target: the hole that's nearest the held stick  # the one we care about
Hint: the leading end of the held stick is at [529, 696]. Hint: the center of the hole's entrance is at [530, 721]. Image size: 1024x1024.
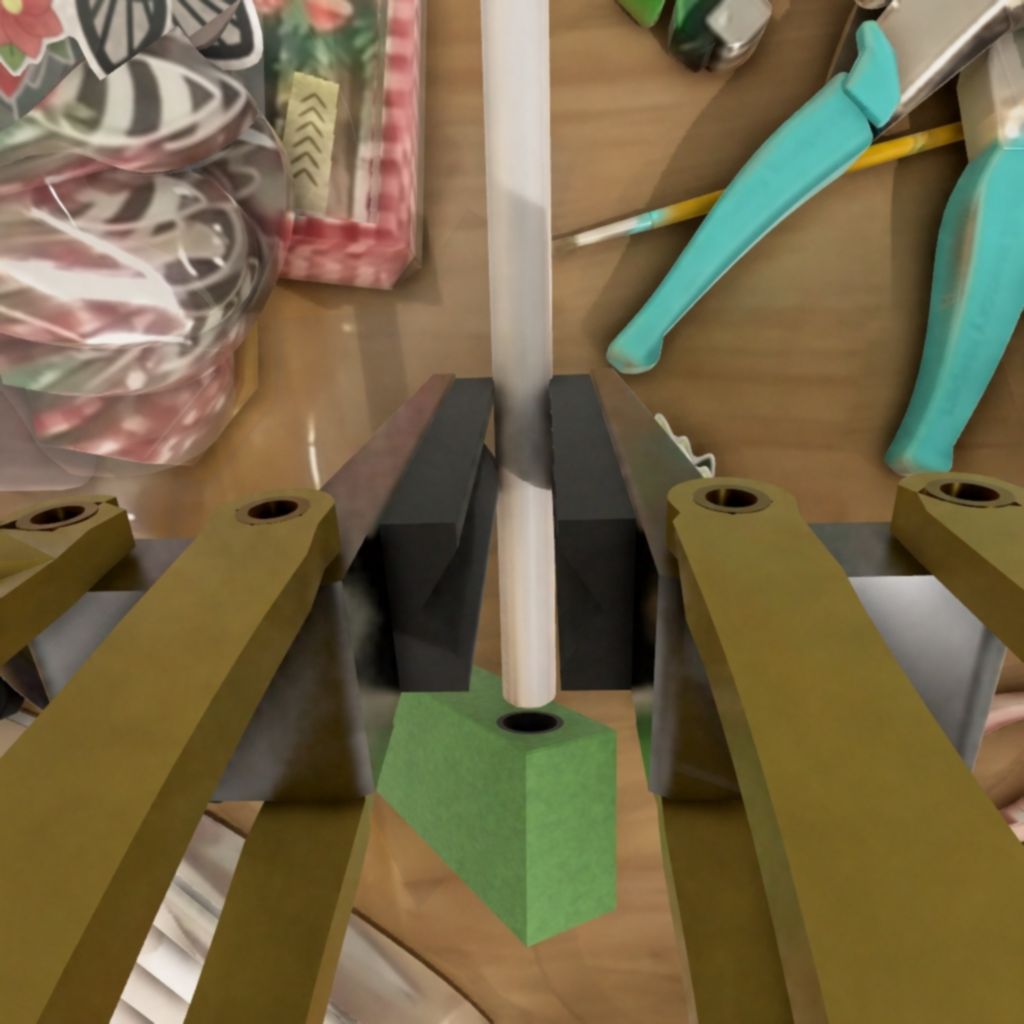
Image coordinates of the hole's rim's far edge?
[529, 712]
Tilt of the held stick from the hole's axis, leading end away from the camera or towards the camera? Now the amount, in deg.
Away, 12°
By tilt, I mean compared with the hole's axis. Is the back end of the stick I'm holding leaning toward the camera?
Yes.
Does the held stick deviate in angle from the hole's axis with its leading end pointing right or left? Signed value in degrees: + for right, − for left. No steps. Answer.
1
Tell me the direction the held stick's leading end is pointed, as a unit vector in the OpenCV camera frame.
[0.03, 0.97, 0.26]
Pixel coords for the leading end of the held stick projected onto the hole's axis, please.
[529, 690]
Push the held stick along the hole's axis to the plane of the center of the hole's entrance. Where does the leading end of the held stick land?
[529, 728]
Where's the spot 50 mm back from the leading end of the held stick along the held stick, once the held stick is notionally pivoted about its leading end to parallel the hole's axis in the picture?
[528, 454]
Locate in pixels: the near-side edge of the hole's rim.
[530, 731]
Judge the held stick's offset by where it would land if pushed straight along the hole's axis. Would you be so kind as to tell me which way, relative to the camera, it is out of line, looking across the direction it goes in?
Toward the camera
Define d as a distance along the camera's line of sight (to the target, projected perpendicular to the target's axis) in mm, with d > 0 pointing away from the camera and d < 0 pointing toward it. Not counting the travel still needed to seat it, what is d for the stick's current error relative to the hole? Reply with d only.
-3.9
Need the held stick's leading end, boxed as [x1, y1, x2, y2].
[503, 683, 555, 710]
